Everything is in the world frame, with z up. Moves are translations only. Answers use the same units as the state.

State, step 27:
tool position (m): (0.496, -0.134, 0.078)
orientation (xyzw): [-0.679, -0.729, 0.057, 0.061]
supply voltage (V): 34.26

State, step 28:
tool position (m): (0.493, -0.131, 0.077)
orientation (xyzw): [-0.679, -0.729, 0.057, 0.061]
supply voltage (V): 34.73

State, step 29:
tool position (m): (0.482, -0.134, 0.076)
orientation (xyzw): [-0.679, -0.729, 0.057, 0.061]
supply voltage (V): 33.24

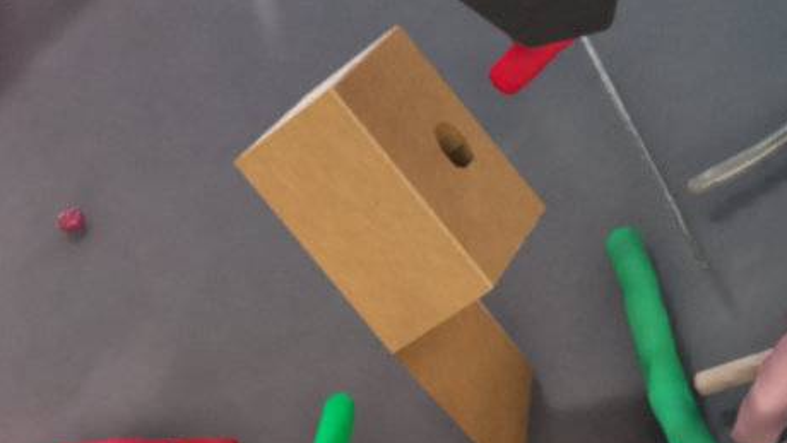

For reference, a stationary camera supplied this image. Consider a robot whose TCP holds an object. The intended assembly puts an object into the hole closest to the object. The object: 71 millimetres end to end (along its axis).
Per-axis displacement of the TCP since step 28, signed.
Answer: (-0.011, -0.003, -0.001)
